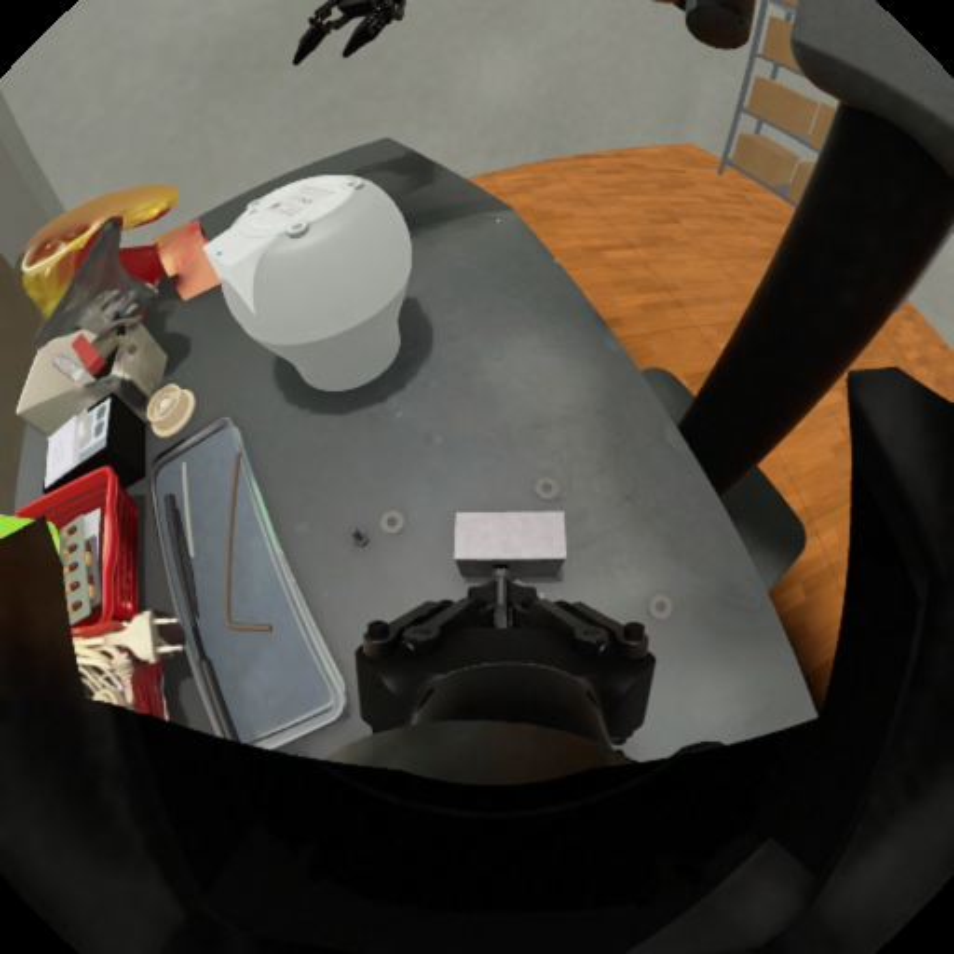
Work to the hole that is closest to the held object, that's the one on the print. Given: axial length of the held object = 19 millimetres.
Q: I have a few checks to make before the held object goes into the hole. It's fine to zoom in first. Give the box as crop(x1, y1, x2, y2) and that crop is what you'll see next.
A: crop(440, 520, 630, 710)
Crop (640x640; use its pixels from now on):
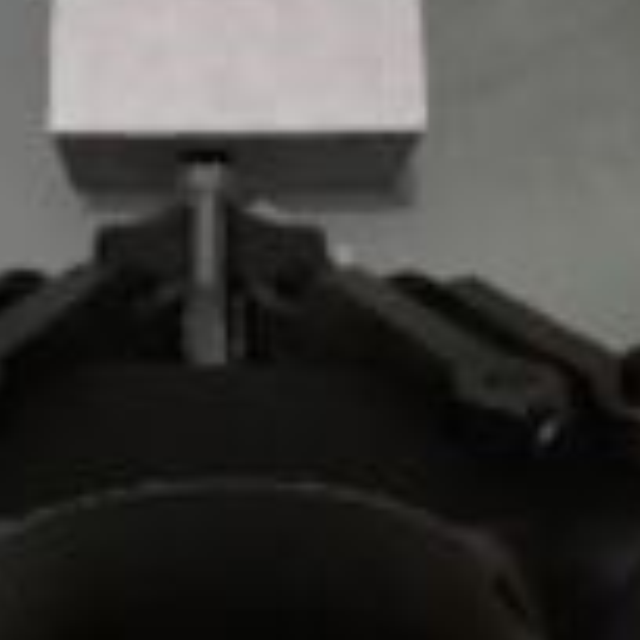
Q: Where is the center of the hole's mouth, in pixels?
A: x=206, y=157
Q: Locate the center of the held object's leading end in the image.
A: x=206, y=171
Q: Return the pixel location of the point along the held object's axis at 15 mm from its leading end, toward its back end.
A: x=206, y=259
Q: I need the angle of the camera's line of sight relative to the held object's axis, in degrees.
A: 76.3°
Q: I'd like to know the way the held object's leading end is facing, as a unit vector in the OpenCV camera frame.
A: [0.02, -0.90, 0.44]
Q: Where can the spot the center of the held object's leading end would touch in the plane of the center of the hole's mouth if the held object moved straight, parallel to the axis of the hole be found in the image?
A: x=206, y=164
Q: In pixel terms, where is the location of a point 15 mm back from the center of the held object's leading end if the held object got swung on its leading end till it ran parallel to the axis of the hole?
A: x=206, y=259
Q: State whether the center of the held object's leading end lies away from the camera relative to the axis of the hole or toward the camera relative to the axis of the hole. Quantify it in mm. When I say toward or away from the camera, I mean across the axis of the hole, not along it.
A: Hard to tell from this view: somewhere between 8 mm toward and 10 mm away. I'd look again from closer, or from another side.
